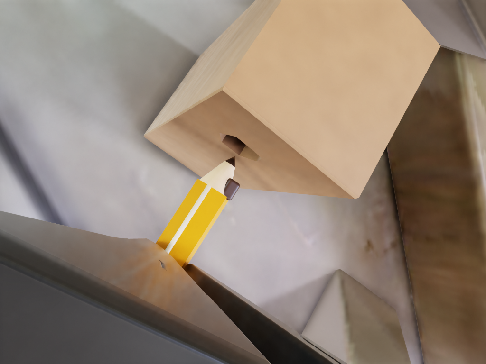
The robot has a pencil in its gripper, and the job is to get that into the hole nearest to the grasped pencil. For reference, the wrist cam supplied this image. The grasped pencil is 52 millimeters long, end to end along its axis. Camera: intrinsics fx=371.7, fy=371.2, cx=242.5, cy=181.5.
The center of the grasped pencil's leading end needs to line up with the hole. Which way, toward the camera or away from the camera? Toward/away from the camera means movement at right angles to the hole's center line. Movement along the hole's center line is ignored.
Toward
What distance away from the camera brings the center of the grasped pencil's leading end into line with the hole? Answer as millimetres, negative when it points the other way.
-8.7
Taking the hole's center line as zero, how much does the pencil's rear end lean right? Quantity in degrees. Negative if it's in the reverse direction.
0
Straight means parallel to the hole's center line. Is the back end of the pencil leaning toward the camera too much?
No
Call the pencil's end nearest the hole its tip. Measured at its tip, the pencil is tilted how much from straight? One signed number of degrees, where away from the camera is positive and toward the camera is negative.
-7°
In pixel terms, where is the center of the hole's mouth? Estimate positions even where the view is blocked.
(239,147)
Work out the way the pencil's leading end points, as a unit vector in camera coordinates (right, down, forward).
[0.53, -0.84, 0.09]
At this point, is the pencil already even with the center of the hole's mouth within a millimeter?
Yes
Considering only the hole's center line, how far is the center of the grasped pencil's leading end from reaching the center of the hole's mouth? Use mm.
0.0 mm
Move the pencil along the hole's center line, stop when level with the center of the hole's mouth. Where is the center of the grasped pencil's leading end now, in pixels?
(235,156)
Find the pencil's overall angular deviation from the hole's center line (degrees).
7
